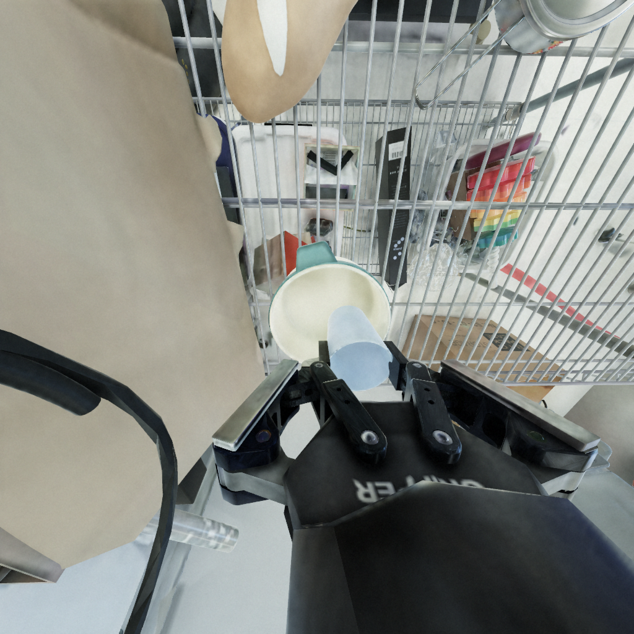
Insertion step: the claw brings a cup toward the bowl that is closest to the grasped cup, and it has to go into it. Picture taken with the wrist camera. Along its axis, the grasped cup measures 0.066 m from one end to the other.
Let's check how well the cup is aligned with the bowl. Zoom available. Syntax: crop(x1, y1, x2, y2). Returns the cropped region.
crop(240, 170, 520, 450)
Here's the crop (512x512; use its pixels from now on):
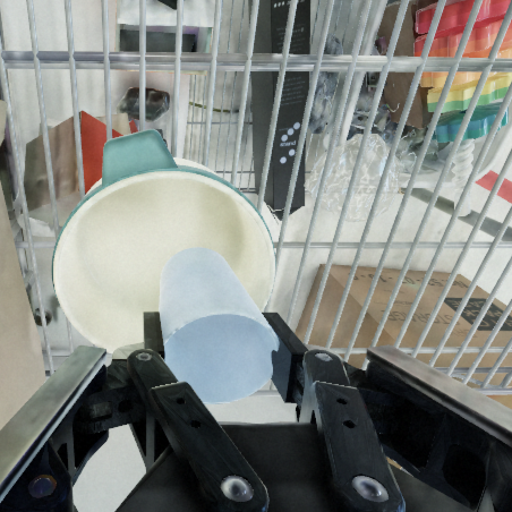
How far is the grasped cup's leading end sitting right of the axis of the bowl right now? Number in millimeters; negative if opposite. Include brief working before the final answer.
Leading end at (194, 277), bowl at (164, 283)
Gap along the axis ≈ 2.1 mm
Pushed straight in, it lands at (194, 275)
Its miss has a component of 30.6 px right
Scale that way ≈ 1.78 px/mm
Offset = 30.6 / 1.78 = 17.2 mm
=> 17.2
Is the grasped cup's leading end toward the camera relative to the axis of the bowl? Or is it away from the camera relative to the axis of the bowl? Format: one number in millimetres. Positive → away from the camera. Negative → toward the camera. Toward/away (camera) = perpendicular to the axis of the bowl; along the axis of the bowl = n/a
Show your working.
Leading end at (194, 277), bowl at (164, 283)
Gap along the axis ≈ 2.1 mm
Pushed straight in, it lands at (194, 275)
Its miss has a component of 2.1 px toward the camera
Scale that way ≈ 1.51 px/mm
Offset = 2.1 / 1.51 = 1.4 mm
=> -1.4
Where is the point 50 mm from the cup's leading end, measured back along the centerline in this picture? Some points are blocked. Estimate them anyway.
(211, 335)
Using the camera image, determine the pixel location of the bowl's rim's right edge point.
(271, 261)
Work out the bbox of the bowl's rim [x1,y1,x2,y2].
[57, 178, 270, 361]
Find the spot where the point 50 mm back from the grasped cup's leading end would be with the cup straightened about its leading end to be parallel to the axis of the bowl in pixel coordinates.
(211, 335)
